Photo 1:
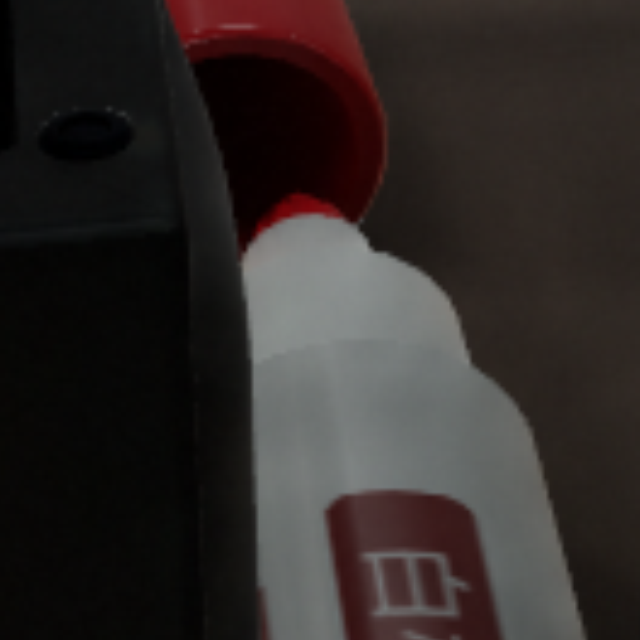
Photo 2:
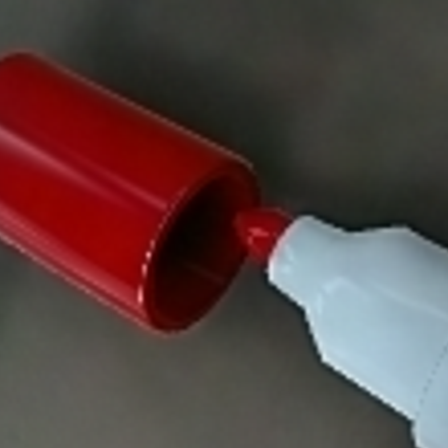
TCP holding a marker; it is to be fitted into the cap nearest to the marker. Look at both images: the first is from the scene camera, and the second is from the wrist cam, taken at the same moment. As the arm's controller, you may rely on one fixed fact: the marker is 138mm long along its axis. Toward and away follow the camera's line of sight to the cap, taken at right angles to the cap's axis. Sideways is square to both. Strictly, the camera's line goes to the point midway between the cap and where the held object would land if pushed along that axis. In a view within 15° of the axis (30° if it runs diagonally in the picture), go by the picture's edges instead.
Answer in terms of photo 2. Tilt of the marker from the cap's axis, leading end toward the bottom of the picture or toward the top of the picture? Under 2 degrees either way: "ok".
Up
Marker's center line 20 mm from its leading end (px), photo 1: x=334, y=429

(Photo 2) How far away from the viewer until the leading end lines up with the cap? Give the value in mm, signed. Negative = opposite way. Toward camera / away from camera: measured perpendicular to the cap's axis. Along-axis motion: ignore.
-0.1
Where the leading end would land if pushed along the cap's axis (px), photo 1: x=290, y=189
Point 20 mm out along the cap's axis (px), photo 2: x=393, y=350
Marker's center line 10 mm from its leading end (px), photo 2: x=328, y=272
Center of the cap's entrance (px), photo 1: x=223, y=169
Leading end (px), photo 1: x=295, y=206
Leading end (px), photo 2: x=239, y=217

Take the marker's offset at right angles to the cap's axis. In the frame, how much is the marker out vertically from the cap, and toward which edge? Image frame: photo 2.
3.8 mm, toward the top edge

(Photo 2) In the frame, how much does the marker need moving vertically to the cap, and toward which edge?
3.8 mm, toward the bottom edge

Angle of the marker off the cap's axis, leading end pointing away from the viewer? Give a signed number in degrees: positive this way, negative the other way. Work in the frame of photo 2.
-1
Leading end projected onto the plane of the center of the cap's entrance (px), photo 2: x=225, y=209
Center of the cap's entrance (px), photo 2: x=204, y=248
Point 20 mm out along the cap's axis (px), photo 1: x=282, y=389
